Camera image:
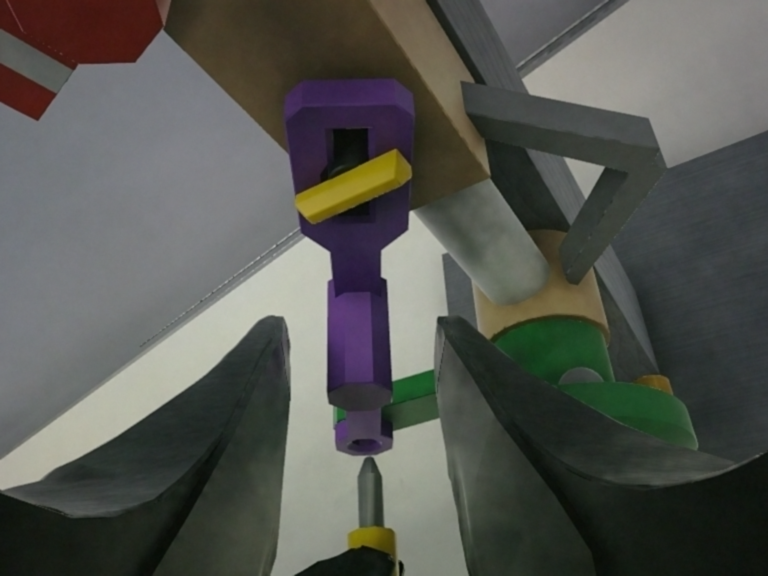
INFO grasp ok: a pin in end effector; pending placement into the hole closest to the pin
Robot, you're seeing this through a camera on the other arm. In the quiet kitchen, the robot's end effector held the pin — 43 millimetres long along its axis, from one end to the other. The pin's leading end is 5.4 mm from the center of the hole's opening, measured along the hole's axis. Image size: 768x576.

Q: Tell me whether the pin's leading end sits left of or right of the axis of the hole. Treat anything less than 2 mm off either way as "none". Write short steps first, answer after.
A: Leading end at (369, 457), hole at (364, 445)
Gap along the axis ≈ 5.4 mm
Pushed straight in, it lands at (368, 440)
Its miss has a component of 4.3 px right
Scale that way ≈ 3.25 px/mm
Offset = 4.3 / 3.25 = 1.3 mm
=> none
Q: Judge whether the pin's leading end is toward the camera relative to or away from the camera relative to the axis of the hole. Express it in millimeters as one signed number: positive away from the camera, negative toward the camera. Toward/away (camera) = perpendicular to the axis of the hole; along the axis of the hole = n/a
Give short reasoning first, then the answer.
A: Leading end at (369, 457), hole at (364, 445)
Gap along the axis ≈ 5.4 mm
Pushed straight in, it lands at (368, 440)
Its miss has a component of 4.6 px toward the camera
Scale that way ≈ 1.25 px/mm
Offset = 4.6 / 1.25 = 3.7 mm
=> -3.7
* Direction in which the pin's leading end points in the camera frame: [-0.05, -0.83, 0.55]
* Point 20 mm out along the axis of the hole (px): (366, 510)
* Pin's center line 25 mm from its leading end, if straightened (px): (372, 543)
